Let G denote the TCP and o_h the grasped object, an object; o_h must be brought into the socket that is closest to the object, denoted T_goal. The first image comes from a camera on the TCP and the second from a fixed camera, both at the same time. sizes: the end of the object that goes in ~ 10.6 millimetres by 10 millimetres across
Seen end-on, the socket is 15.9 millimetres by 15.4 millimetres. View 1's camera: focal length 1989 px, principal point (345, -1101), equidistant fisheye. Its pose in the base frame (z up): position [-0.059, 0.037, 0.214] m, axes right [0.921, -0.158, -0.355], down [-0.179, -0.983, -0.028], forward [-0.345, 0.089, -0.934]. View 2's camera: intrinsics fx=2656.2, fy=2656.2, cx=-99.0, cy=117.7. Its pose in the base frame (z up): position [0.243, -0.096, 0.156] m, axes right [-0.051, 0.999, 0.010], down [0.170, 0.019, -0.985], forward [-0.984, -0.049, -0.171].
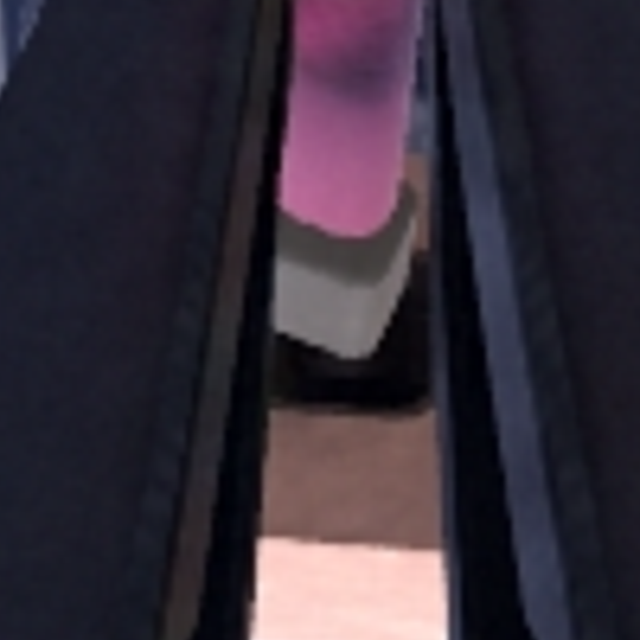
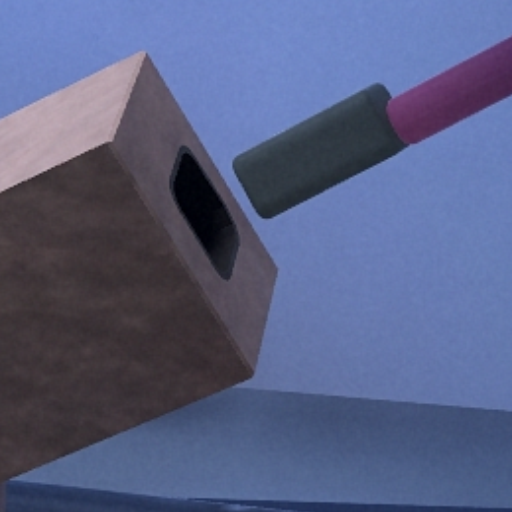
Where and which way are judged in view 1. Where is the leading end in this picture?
(334, 297)
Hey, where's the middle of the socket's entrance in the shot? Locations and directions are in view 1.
(344, 327)
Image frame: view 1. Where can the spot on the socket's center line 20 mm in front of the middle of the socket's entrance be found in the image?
(335, 243)
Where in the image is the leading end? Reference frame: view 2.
(254, 186)
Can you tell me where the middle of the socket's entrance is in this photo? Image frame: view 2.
(205, 211)
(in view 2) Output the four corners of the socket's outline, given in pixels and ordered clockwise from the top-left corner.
(186, 144), (238, 229), (224, 280), (170, 192)
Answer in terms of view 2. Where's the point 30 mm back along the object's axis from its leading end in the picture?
(437, 91)
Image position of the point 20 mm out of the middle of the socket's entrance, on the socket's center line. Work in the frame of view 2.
(329, 155)
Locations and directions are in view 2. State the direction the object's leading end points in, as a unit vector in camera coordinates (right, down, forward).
[-0.76, 0.44, 0.47]
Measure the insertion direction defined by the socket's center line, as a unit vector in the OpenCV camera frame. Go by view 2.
[-0.82, 0.40, 0.40]
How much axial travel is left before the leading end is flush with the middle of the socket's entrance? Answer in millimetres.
8.1 mm
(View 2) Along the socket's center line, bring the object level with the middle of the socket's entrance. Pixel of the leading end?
(205, 208)
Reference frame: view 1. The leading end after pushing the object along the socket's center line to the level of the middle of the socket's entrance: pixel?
(337, 329)
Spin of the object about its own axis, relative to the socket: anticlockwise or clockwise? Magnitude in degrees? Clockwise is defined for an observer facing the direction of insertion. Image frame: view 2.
Clockwise, 18 degrees
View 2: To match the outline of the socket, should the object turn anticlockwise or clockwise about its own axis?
Anticlockwise
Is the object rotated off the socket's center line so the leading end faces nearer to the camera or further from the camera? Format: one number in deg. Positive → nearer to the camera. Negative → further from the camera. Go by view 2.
-5
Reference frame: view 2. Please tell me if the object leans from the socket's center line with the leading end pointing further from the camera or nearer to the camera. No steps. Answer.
Further
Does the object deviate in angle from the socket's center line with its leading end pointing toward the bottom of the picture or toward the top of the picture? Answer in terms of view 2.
Down
